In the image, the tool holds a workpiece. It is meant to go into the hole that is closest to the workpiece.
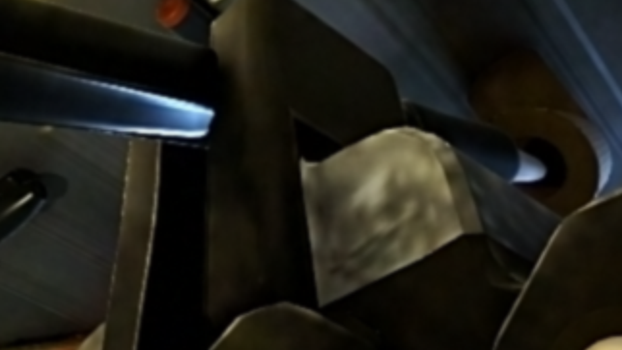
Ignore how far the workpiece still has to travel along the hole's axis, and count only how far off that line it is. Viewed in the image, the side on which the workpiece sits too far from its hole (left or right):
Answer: Right
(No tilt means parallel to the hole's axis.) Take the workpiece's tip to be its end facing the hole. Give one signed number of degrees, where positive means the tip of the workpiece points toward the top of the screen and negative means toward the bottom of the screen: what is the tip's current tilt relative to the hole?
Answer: -8
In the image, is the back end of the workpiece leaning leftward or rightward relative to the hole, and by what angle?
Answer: Leftward, 14°
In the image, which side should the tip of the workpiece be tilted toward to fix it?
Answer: Left
